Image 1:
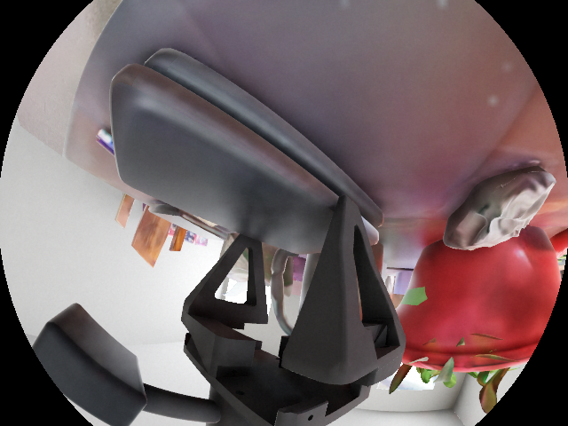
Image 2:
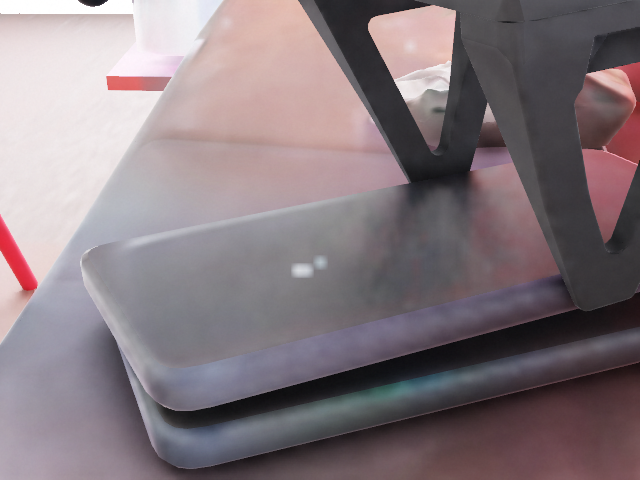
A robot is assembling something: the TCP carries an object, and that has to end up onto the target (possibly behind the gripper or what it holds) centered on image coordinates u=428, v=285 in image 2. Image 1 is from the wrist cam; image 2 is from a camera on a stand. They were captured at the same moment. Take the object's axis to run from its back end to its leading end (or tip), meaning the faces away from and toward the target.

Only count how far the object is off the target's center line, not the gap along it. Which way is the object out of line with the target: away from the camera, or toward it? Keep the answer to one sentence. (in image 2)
It is out of line toward the camera.
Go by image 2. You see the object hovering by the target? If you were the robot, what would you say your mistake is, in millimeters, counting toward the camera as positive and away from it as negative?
+6.0 mm
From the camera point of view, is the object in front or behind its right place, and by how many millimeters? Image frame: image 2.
In front, 6.0 mm
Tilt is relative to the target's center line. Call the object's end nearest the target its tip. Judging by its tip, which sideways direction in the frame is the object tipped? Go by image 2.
Right
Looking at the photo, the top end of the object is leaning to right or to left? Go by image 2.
left
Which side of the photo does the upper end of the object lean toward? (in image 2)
The left.
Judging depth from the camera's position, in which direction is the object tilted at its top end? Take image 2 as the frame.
Away from the camera's position
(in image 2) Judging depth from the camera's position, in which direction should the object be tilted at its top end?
Toward the camera's position
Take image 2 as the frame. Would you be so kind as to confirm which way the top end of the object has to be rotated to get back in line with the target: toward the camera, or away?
Toward
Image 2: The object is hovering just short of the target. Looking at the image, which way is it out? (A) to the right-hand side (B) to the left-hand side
B
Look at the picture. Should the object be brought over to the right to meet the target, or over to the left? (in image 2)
right
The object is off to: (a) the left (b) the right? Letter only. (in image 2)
a
